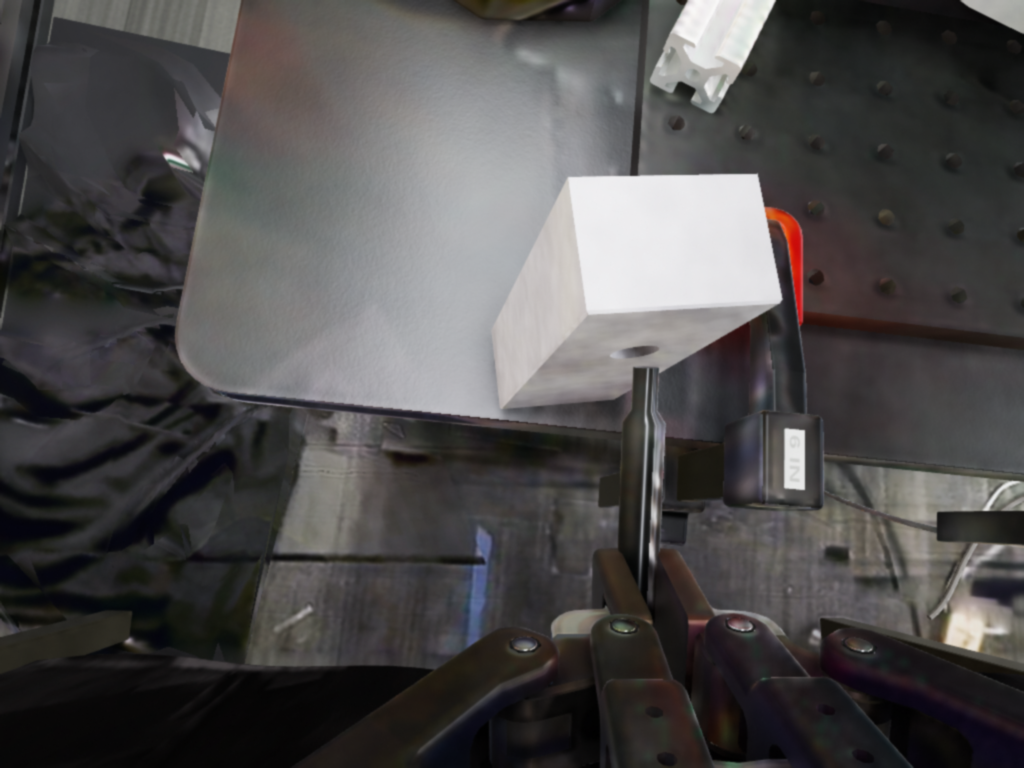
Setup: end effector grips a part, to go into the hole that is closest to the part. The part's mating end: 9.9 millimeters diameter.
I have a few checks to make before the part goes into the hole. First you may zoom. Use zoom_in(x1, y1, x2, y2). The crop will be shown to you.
zoom_in(540, 330, 730, 520)
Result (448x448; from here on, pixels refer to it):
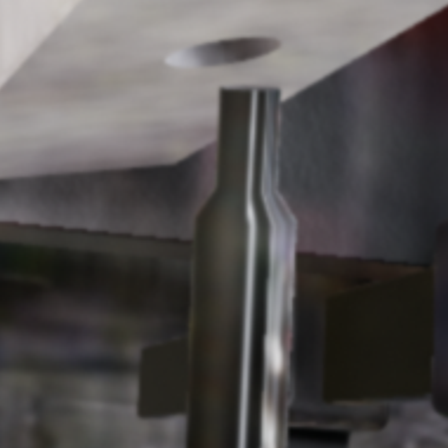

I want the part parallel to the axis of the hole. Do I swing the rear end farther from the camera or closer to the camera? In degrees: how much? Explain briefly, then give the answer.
If it were straight, the part would be seen about 79° from end-on
It's seen about 94° from end-on
Its rear end leans 94 - 79 = 15° farther from the camera, so its leading end points closer to the camera
Answer: Closer, 15°

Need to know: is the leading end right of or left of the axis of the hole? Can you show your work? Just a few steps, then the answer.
Leading end at [249, 88], hole at [223, 52]
Gap along the axis ≈ 4.0 mm
Pushed straight in, it lands at [243, 48]
Its miss has a component of 20.8 px right
Scale that way ≈ 10.22 px/mm
Offset = 20.8 / 10.22 = 2.0 mm
Answer: Right

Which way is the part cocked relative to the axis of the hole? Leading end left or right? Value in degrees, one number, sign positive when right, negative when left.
11

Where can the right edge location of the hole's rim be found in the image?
[282, 43]

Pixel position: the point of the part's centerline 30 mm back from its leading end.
[237, 384]

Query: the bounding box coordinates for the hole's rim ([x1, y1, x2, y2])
[165, 37, 282, 67]

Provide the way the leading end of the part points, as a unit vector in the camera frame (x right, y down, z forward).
[0.02, -0.99, -0.10]

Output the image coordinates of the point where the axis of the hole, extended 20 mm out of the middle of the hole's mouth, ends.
[253, 251]

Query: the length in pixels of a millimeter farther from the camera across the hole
2.1

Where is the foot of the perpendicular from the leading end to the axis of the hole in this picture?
[229, 91]
